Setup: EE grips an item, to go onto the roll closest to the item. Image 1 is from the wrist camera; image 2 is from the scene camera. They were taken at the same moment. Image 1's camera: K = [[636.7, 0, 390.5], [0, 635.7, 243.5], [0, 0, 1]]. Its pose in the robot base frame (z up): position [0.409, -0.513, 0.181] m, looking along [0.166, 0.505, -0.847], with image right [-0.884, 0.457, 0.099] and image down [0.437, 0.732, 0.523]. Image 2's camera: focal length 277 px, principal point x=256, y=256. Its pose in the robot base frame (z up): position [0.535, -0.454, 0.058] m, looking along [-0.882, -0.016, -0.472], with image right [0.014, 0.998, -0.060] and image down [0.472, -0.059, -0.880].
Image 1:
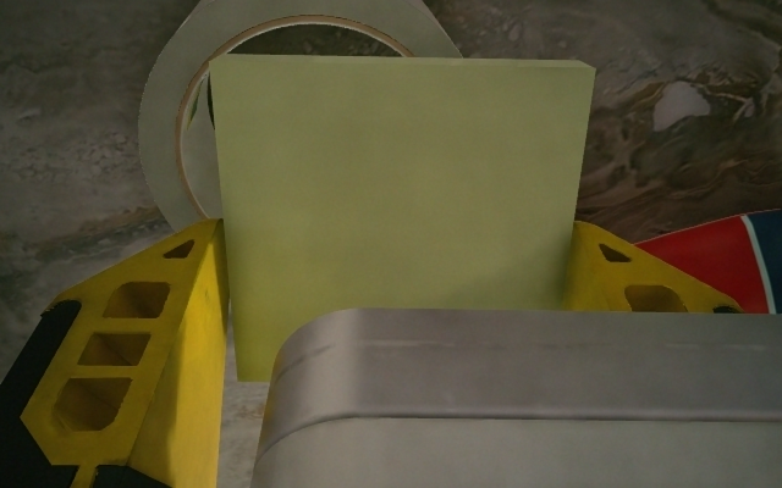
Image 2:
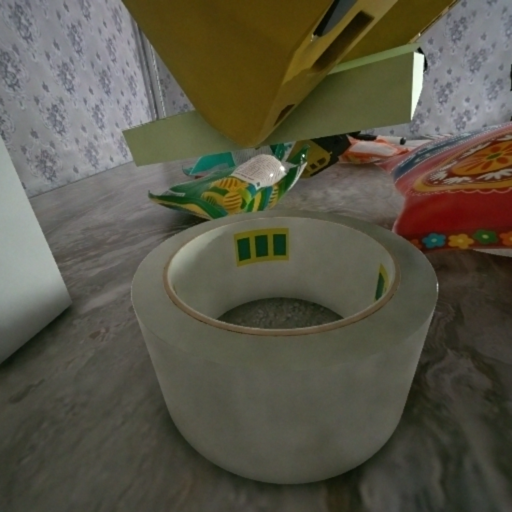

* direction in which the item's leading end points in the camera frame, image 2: [0.22, 0.85, 0.47]
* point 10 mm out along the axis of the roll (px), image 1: x=317, y=173
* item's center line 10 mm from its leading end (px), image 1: x=398, y=238
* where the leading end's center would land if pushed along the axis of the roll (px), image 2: x=291, y=234
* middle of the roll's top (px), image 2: x=277, y=254
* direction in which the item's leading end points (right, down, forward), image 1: [-0.02, -0.40, 0.91]
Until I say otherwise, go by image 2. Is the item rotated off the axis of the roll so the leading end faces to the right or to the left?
right
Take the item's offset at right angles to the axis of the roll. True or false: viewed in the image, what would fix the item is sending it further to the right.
False
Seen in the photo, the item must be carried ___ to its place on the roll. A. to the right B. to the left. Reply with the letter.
B
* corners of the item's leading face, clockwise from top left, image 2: x=136, y=166, x=251, y=124, x=422, y=88, x=411, y=122
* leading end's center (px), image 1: x=397, y=221
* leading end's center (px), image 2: x=291, y=124
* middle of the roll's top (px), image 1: x=317, y=158
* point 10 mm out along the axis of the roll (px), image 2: x=276, y=228
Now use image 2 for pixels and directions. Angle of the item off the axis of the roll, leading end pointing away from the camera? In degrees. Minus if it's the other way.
1.6
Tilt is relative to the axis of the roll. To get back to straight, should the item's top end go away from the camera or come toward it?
Away
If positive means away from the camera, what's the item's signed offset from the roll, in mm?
+17.8 mm
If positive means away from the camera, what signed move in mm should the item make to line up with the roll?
-17.8 mm
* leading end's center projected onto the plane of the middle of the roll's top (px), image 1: x=382, y=151
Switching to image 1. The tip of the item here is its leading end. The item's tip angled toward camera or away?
away
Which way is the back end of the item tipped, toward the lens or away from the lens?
Toward the lens
